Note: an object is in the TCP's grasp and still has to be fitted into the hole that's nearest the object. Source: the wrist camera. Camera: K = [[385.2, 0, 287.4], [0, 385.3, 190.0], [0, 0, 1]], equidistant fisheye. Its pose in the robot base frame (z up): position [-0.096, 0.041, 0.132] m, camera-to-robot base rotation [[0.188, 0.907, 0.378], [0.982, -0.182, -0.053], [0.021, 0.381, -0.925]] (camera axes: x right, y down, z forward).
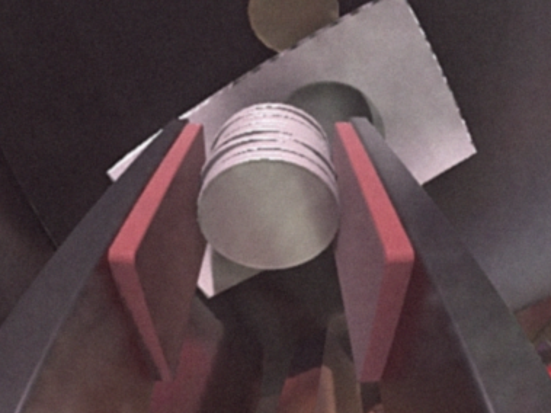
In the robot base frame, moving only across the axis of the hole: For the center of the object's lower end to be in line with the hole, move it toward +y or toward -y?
+y
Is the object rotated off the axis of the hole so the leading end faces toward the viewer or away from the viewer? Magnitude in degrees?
12 degrees toward
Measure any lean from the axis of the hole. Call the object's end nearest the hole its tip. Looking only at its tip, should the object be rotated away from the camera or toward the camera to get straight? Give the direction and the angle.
Away from the camera, 12°
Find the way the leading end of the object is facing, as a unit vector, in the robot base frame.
[-0.21, 0.05, -0.98]
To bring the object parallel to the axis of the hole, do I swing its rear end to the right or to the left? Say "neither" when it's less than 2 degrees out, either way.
right
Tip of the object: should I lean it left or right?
Left.
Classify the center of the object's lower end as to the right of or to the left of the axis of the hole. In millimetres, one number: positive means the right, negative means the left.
-13
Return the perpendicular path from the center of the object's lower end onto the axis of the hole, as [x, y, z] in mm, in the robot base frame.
[0.5, 13.3, 0.0]
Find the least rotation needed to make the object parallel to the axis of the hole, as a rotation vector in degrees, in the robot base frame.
[-3, -12, 0]
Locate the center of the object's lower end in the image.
(270, 156)
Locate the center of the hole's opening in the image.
(327, 139)
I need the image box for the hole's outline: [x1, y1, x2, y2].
[267, 81, 385, 193]
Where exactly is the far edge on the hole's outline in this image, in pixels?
(336, 193)
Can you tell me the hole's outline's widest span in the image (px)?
118
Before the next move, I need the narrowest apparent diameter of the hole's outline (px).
112
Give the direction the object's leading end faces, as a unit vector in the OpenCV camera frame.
[-0.01, -0.58, 0.82]
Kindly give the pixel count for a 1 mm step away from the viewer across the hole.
4.1
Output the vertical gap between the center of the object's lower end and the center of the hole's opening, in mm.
7
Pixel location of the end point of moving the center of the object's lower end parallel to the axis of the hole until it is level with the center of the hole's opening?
(271, 147)
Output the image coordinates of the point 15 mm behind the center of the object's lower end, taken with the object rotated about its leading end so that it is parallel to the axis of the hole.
(268, 181)
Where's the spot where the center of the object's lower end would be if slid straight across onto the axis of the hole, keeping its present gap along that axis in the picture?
(331, 147)
